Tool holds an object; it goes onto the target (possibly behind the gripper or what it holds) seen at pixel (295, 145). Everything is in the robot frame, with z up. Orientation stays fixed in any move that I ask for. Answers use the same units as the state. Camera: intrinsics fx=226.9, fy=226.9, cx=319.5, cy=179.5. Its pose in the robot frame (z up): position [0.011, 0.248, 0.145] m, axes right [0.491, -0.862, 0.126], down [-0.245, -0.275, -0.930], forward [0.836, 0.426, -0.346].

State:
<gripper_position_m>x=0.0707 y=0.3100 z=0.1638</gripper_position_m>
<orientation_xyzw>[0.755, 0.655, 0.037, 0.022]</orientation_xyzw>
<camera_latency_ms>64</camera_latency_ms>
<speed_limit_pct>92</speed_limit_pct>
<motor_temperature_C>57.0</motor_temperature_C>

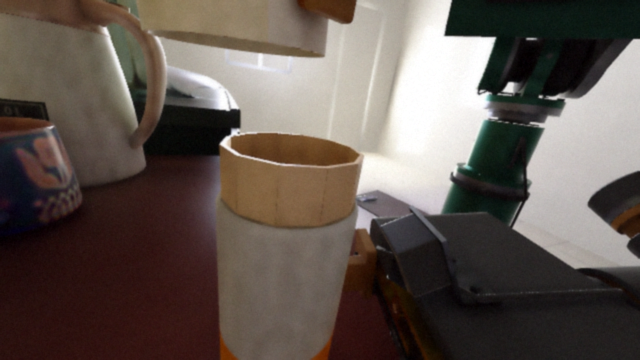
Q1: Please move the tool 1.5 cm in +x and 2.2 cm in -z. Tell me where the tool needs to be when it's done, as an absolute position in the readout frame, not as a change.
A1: x=0.0857 y=0.3100 z=0.1418
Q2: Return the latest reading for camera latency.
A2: 64 ms
